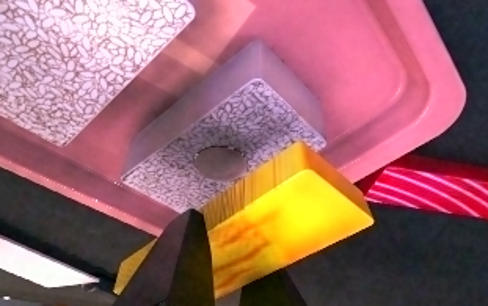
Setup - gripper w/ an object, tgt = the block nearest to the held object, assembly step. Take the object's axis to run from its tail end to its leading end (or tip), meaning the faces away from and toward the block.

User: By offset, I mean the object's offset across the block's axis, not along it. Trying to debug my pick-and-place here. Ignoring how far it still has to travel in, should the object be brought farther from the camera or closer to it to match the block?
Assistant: Farther
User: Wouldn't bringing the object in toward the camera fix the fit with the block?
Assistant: No
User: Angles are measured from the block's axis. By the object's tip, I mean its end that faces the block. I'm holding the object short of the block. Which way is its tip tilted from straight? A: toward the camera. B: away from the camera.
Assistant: B
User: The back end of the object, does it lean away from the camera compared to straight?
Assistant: No
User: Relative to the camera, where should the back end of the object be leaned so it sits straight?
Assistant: Away from the camera
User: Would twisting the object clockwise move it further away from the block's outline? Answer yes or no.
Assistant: No
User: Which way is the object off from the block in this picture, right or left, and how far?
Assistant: Right, 4 mm
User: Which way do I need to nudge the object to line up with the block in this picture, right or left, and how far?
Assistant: Left, 4 mm
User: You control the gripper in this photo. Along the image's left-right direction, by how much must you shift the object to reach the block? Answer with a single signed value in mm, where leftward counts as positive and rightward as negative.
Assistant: +4 mm
